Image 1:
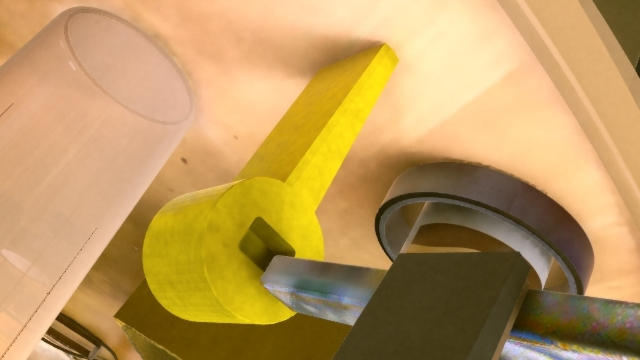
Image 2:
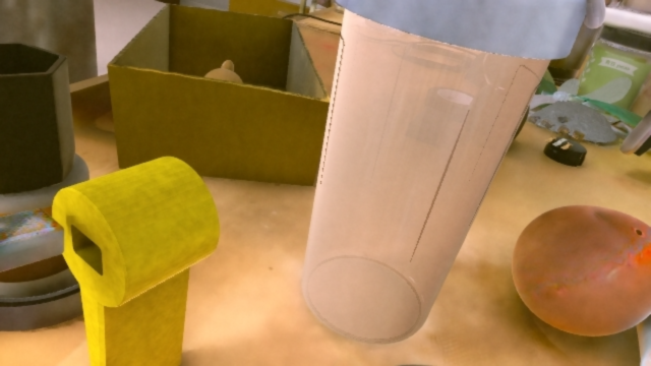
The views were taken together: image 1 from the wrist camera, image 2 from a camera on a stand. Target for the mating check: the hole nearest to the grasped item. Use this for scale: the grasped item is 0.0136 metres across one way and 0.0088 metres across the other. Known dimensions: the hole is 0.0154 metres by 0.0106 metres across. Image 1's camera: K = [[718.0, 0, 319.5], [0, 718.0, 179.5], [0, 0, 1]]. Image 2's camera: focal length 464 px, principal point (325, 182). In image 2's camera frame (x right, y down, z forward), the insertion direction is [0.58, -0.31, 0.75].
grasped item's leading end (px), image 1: (283, 283)
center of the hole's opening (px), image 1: (267, 249)
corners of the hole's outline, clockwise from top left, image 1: (258, 213), (297, 251), (277, 284), (236, 246)
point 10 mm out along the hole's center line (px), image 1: (291, 247)
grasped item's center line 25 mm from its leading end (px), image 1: (347, 294)
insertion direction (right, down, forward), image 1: [-0.62, 0.13, 0.77]
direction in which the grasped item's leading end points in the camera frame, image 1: [-0.60, 0.01, 0.80]
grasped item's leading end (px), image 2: (54, 230)
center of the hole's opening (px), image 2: (86, 249)
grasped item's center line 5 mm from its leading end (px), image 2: (34, 235)
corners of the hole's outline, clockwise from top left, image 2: (70, 222), (101, 248), (103, 277), (73, 251)
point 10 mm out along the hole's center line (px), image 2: (50, 265)
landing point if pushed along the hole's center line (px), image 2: (73, 222)
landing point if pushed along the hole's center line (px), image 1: (271, 283)
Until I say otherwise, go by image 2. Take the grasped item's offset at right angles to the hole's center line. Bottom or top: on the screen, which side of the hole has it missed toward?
top
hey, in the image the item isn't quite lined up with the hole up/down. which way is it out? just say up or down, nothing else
up
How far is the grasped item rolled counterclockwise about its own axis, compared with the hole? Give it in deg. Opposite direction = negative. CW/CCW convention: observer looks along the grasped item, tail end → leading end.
4
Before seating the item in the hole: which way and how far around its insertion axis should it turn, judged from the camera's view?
clockwise 4°
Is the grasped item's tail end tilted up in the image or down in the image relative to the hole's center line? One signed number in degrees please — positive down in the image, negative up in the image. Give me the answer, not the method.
-7
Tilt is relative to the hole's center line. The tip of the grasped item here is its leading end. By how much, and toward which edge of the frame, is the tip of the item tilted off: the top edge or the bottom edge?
7° toward the bottom edge
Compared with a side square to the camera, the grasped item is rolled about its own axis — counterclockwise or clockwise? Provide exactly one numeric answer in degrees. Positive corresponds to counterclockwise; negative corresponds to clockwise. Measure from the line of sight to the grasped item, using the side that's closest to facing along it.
-33
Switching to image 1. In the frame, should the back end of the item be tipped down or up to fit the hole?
up
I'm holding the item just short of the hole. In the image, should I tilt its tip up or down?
Down
